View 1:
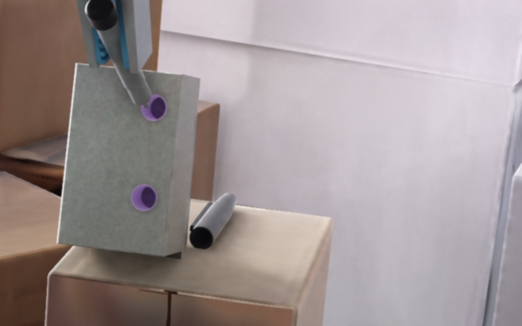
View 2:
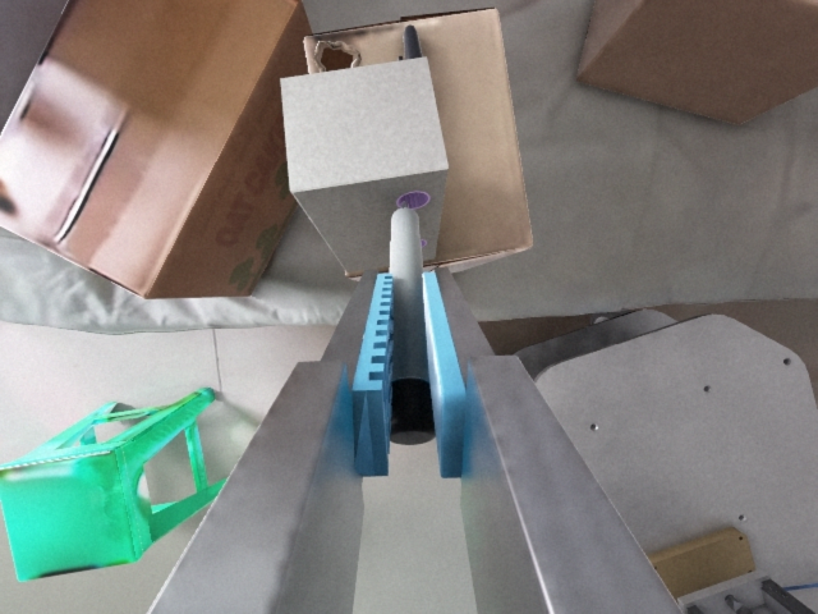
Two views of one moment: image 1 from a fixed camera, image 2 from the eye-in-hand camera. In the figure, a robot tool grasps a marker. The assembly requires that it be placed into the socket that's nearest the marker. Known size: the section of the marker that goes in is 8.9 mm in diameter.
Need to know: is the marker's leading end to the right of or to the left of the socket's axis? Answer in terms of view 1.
Left

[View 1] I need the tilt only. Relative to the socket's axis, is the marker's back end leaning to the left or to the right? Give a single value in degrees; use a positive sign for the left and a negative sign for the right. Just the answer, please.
2.6

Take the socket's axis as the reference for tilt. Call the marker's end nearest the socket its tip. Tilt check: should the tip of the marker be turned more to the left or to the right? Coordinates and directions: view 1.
left

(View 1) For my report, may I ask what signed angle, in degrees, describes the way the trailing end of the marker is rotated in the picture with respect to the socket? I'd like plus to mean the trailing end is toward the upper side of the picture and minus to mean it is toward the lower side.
+28.5°
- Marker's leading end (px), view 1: [146, 107]
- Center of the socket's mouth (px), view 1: [153, 107]
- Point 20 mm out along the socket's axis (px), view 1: [143, 106]
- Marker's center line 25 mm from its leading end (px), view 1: [132, 77]
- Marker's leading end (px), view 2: [404, 203]
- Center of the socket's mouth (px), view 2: [413, 200]
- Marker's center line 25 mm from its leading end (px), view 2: [406, 250]
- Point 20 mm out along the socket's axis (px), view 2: [422, 254]
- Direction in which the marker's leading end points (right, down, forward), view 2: [-0.02, -0.77, 0.64]
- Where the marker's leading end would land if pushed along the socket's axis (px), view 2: [404, 202]
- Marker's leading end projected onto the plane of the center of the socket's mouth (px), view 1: [147, 107]
